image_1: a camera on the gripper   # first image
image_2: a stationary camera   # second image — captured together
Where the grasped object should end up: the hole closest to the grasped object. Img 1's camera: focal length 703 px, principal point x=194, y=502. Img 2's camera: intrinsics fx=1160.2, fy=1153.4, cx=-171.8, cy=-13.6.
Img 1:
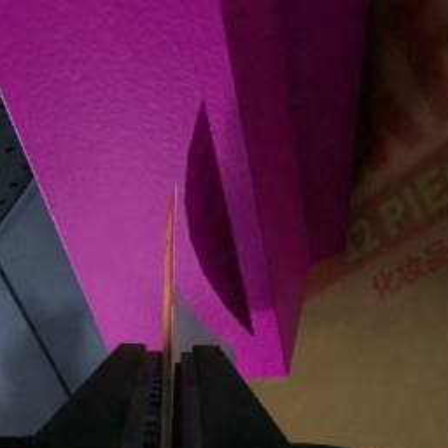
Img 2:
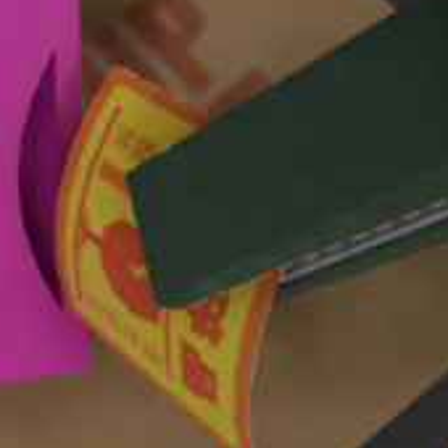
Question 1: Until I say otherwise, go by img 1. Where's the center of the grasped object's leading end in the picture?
x=192, y=281
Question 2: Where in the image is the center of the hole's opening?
x=211, y=236
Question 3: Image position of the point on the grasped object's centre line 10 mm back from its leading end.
x=192, y=324
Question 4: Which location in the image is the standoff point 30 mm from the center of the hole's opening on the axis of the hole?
x=178, y=329
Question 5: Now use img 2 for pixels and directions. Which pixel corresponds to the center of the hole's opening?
x=38, y=181
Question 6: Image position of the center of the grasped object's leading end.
x=74, y=190
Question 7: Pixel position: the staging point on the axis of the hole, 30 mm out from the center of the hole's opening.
x=117, y=202
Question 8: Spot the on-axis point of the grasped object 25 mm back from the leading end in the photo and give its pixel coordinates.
x=160, y=253
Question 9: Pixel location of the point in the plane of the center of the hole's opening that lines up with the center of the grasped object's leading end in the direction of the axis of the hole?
x=36, y=180
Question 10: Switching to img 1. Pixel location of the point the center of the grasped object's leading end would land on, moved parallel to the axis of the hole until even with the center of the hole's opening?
x=208, y=235
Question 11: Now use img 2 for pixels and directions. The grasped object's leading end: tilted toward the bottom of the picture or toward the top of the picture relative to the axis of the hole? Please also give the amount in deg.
up, 16°
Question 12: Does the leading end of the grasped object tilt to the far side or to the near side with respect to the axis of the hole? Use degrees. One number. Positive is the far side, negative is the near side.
-13
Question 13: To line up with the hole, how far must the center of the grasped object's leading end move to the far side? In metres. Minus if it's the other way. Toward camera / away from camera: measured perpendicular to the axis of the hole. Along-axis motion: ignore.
0.0005
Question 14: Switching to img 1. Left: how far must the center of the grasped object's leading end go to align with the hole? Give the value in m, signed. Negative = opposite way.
-0.0005
